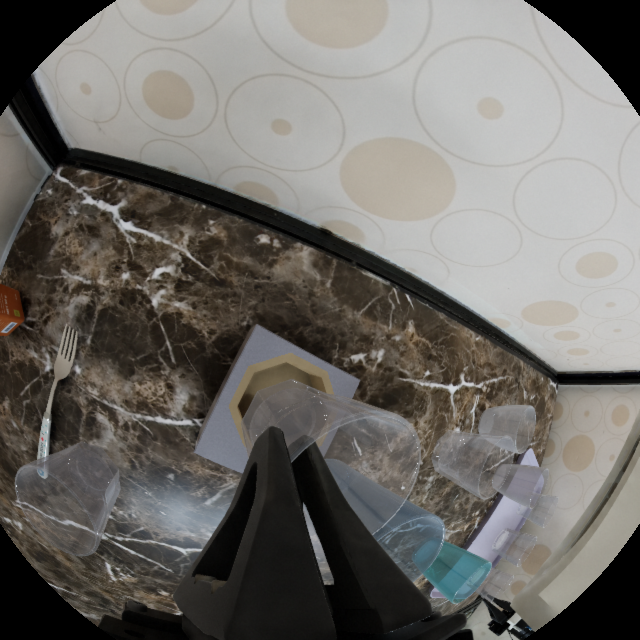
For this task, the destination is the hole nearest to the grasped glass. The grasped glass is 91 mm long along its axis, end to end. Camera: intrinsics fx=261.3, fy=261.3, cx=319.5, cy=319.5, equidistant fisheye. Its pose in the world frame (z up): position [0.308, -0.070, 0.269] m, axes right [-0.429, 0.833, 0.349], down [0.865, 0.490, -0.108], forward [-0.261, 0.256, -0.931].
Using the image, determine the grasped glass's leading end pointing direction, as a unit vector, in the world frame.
[-0.08, -0.15, -0.98]
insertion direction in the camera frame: [-0.35, 0.11, 0.93]
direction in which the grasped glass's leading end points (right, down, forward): [-0.44, -0.04, 0.90]

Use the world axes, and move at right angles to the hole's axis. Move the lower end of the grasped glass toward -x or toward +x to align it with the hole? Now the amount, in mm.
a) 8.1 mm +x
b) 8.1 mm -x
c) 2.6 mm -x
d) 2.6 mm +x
b
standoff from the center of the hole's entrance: 7.0 mm
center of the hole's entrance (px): (286, 409)
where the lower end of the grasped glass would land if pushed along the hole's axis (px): (284, 419)

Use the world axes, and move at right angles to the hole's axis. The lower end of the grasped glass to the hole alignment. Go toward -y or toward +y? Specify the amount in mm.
1.9 mm -y

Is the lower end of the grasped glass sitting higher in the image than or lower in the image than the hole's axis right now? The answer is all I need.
lower

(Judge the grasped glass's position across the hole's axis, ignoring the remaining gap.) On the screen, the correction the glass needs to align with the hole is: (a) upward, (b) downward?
(a) upward

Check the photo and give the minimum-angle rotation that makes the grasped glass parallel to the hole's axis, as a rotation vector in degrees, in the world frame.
[9, -5, 0]

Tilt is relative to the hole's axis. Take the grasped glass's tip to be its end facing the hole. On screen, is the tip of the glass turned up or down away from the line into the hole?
up
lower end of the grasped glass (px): (286, 422)
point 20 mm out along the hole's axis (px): (293, 415)

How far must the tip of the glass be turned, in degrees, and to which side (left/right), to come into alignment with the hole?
6 degrees, right

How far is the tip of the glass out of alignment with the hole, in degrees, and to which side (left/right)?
6 degrees, left
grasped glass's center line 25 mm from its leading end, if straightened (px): (295, 432)
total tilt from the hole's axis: 10°
